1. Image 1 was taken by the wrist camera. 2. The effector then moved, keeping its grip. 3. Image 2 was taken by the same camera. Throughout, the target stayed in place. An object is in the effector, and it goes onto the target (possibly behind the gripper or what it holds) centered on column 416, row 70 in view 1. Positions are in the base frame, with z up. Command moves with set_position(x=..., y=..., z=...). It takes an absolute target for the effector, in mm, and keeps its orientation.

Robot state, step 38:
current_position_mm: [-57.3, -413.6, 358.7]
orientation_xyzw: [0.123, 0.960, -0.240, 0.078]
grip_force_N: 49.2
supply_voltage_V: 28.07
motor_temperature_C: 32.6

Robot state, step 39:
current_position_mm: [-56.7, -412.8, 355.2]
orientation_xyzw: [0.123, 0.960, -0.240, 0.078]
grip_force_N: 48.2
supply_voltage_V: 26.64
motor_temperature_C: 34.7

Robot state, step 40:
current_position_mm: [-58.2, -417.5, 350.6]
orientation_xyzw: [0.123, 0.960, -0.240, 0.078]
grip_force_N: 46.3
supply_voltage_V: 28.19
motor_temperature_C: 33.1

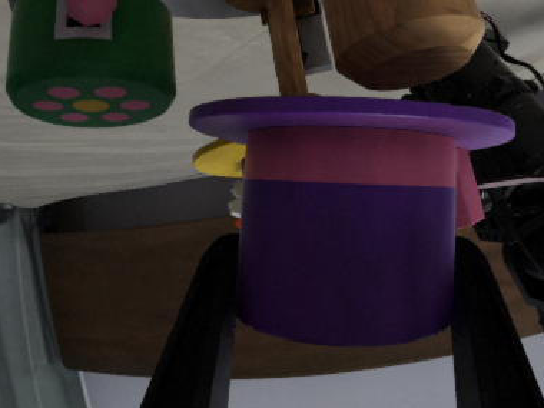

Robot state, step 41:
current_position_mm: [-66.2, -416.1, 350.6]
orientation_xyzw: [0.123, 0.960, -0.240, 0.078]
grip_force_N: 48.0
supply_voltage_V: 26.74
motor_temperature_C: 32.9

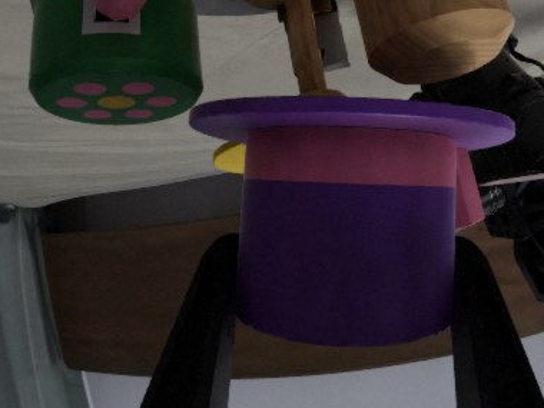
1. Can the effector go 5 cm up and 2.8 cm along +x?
set_position(x=-38.2, y=-416.1, z=400.6)
